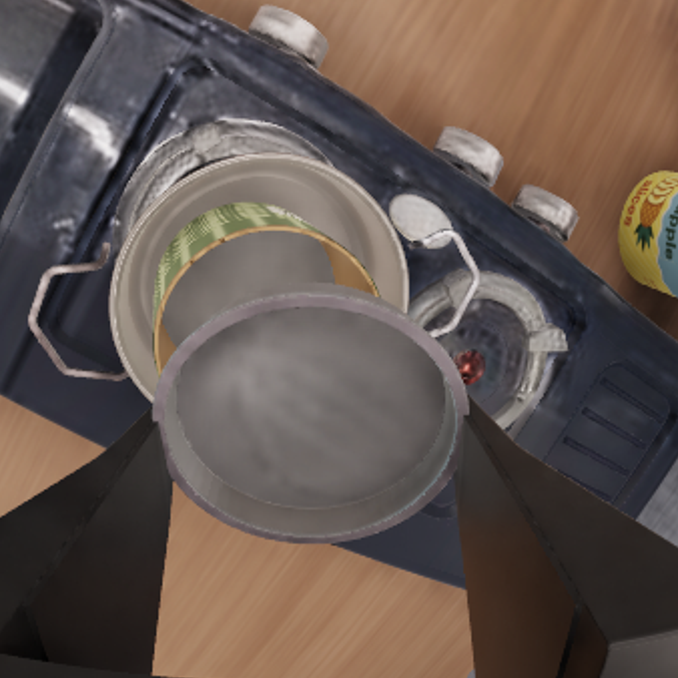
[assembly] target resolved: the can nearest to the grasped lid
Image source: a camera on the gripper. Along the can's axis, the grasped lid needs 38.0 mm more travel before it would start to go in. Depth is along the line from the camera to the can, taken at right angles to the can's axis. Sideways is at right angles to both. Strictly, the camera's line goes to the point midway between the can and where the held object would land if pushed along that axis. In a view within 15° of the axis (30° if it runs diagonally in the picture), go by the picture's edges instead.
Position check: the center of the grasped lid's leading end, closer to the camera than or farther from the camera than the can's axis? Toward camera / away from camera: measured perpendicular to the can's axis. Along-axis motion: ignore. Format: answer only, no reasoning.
Farther

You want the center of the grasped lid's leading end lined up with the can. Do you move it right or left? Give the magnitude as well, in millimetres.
1.4 mm left

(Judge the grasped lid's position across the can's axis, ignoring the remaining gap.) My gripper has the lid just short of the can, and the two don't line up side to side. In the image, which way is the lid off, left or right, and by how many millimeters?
Right, 1.4 mm

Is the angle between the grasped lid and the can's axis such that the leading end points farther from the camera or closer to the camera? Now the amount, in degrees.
5.2 deg closer

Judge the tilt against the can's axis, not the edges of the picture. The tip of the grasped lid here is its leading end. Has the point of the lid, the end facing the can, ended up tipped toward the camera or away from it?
Toward the camera

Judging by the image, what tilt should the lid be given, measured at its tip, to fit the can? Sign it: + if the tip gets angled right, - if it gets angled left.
-16.1°

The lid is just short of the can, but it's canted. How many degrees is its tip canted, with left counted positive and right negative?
-16.1°
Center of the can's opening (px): [272, 342]
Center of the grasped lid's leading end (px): [310, 406]
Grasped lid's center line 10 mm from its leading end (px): [309, 435]
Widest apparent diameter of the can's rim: 225 px
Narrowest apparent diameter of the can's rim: 209 px
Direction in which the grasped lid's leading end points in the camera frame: [0.06, -0.39, 0.92]
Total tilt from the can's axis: 16.9 deg
